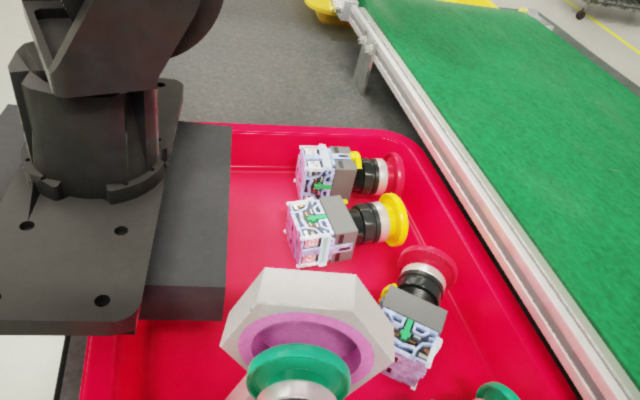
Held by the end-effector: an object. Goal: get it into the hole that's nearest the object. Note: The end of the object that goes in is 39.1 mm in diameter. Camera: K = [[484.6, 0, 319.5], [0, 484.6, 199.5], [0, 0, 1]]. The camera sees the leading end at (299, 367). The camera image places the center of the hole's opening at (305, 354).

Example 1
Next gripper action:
Tilt the object's tail end 4.4 deg to the left and 2.1 deg away from the viewer, pivoting on its leading end. Shift the object 2 mm to the right and 8 mm toward the viewer. Then slide it straight in.
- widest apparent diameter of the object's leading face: 92 px
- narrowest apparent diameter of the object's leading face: 53 px
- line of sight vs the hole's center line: 57.8 deg
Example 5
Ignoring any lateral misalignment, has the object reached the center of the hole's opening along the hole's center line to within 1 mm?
yes
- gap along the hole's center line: 1 mm
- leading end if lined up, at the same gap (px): (305, 356)
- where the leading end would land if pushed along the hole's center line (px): (299, 365)
